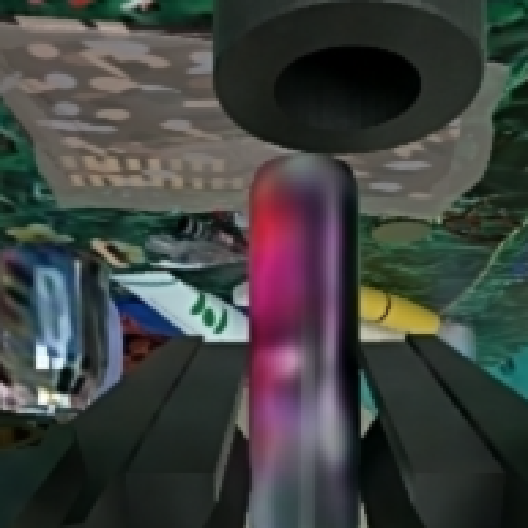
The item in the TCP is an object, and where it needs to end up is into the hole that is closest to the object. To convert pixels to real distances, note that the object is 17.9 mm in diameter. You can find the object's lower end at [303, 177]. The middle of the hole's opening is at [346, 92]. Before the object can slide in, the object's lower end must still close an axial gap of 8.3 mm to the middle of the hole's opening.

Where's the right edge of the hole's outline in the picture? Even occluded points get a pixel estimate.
[421, 90]
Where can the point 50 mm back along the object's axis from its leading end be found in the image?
[304, 485]
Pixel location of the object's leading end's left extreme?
[251, 178]
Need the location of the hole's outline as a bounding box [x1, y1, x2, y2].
[273, 45, 421, 130]
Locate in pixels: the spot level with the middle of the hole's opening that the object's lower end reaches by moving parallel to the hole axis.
[304, 126]
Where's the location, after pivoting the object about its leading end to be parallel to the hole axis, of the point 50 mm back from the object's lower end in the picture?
[302, 485]
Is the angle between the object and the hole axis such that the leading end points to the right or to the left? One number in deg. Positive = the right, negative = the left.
0
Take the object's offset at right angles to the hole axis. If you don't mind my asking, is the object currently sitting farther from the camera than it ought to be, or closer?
farther
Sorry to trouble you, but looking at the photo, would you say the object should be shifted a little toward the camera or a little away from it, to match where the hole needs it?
toward
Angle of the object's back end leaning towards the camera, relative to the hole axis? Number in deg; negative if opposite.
0
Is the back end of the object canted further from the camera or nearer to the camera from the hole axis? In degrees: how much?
0°
